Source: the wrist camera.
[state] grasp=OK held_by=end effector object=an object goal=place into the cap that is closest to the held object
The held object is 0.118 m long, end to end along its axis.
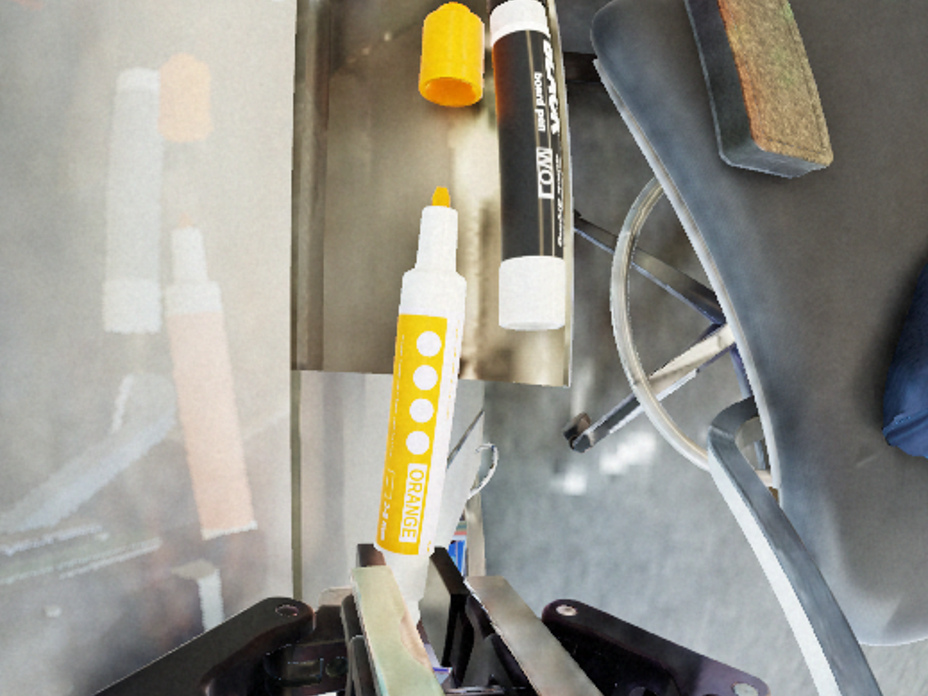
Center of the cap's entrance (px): (450, 92)
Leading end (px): (441, 187)
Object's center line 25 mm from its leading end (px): (435, 277)
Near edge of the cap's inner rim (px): (451, 80)
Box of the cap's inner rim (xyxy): [426, 79, 475, 103]
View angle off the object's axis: 74 deg
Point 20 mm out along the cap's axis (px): (447, 153)
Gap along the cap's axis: 30.7 mm
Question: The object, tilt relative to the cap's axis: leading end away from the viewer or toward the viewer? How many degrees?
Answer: 4 deg toward
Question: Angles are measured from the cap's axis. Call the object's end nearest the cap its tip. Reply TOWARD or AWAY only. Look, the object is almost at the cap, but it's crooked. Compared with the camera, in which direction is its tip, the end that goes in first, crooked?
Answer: TOWARD
